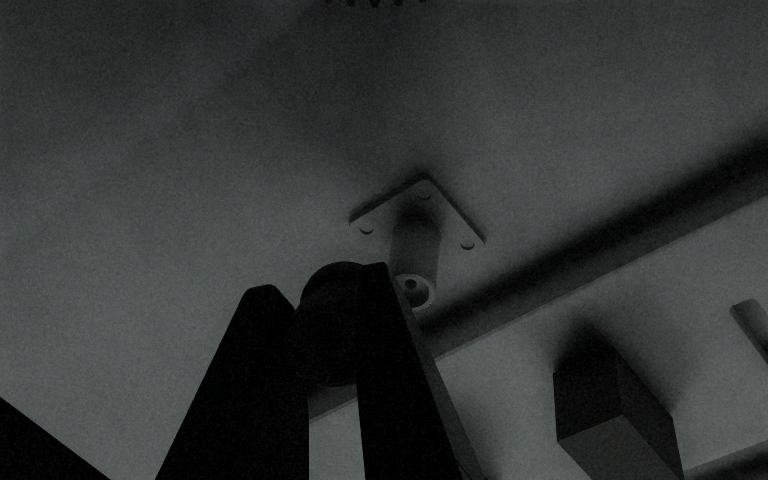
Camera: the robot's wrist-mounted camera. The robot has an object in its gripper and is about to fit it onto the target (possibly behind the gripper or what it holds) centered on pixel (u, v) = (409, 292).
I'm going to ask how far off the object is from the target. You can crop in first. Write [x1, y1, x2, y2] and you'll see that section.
[220, 220, 480, 480]
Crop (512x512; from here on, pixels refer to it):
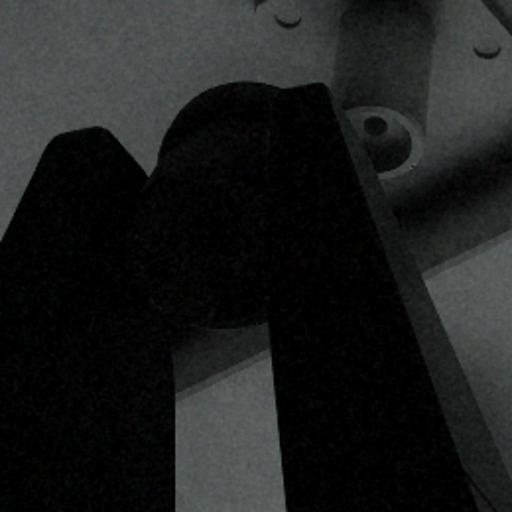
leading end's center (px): (254, 163)
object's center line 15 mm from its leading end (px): (213, 252)
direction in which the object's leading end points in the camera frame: [0.17, -0.37, 0.92]
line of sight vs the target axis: 40°
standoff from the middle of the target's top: 2.4 mm
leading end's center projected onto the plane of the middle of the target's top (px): (258, 144)
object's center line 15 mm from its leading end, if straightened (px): (227, 295)
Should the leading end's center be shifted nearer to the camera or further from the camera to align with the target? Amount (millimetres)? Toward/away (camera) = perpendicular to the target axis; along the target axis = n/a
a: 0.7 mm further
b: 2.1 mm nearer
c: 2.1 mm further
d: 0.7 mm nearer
b
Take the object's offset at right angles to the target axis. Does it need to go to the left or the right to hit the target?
right
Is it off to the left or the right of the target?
left
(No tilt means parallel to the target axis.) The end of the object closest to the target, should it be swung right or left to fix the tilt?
It should be swung left.
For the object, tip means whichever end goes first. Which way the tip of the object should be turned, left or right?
It should be turned to the left.
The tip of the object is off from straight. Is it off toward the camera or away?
away
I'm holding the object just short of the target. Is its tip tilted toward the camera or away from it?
Away from the camera.
